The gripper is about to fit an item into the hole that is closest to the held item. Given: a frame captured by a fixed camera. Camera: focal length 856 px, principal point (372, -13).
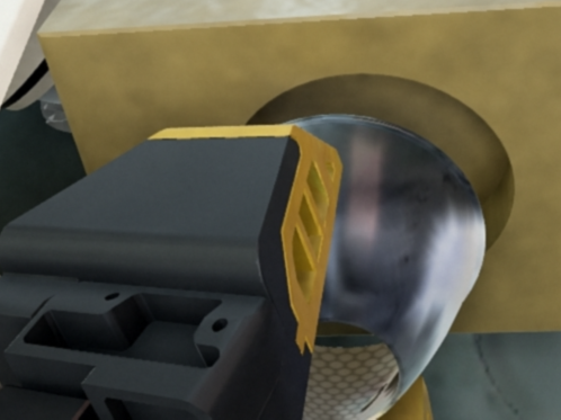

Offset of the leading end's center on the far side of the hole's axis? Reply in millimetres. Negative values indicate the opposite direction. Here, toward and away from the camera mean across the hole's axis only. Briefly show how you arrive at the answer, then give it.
Leading end at (340, 240), hole at (369, 191)
Gap along the axis ≈ 9.3 mm
Pushed straight in, it lands at (343, 214)
Its miss has a component of 26.5 px to the far side
Scale that way ≈ 2.75 px/mm
Offset = 26.5 / 2.75 = 9.6 mm
Answer: 9.6
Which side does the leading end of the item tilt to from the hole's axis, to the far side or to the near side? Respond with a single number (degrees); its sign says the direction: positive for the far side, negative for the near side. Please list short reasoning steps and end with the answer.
Leading end at (340, 240)
30 mm back along its center line: (334, 323)
If it were straight, that would be at (328, 337)
The difference has a component of 13.0 px to the near side
At about 2.88 px/mm, that's 13.0 / 2.88 = 4.5 mm
Its rear end leans asin(4.5 / 30) = 9° that way, so its leading end points to the far side
Answer: 9
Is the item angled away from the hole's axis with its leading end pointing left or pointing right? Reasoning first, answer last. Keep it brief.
Leading end at (340, 240)
30 mm back along its center line: (334, 323)
If it were straight, that would be at (328, 337)
The difference has a component of 4.8 px right
At about 4.33 px/mm, that's 4.8 / 4.33 = 1.1 mm
Its rear end leans asin(1.1 / 30) = 2° that way, so its leading end points left
Answer: left
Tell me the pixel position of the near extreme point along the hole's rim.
(383, 74)
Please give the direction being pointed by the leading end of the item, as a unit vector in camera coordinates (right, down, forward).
[0.01, -0.36, 0.93]
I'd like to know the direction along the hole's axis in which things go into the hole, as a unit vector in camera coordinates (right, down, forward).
[0.06, -0.49, 0.87]
